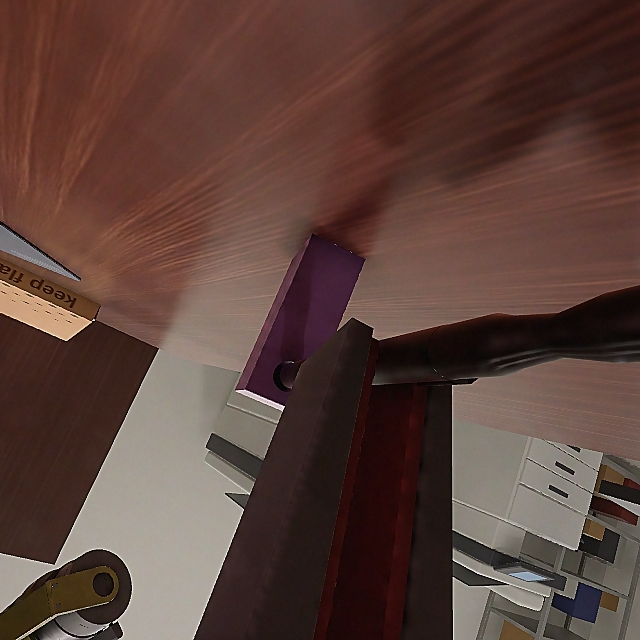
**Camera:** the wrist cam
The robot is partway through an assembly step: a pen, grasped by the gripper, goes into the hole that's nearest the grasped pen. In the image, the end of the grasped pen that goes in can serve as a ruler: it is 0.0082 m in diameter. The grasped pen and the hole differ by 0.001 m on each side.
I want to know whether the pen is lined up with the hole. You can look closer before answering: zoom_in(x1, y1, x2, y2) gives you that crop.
zoom_in(230, 330, 330, 430)
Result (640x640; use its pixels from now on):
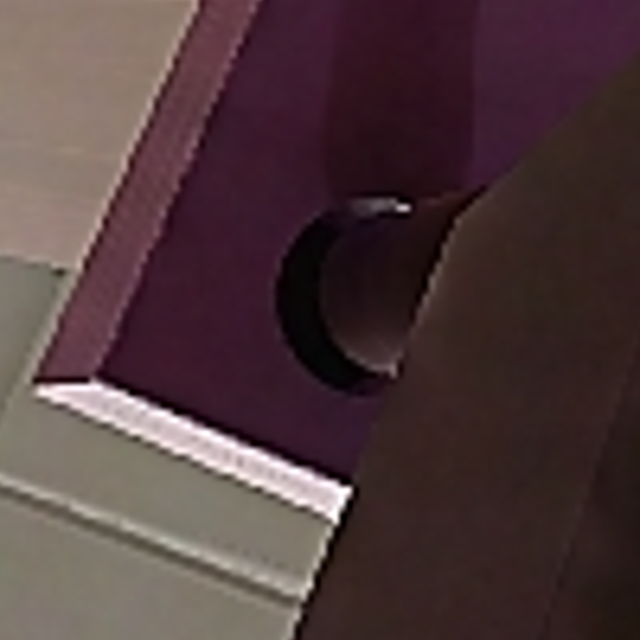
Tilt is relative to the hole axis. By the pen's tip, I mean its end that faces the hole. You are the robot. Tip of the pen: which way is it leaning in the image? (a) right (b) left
b
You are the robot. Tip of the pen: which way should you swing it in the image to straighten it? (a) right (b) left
a
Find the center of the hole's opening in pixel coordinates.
(374, 297)
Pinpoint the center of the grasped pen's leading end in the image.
(392, 292)
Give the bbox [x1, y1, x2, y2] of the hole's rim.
[276, 198, 470, 397]
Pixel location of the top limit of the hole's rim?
(375, 198)
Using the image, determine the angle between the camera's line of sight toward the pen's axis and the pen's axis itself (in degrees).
17
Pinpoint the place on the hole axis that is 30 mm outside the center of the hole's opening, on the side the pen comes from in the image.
(509, 271)
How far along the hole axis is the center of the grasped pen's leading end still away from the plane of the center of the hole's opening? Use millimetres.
Can't tell exactly when looking along the axis: about 0 to 7 mm. A side view would help.
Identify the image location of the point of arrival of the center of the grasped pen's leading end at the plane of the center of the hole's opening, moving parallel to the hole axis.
(379, 295)
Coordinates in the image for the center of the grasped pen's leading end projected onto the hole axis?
(387, 295)
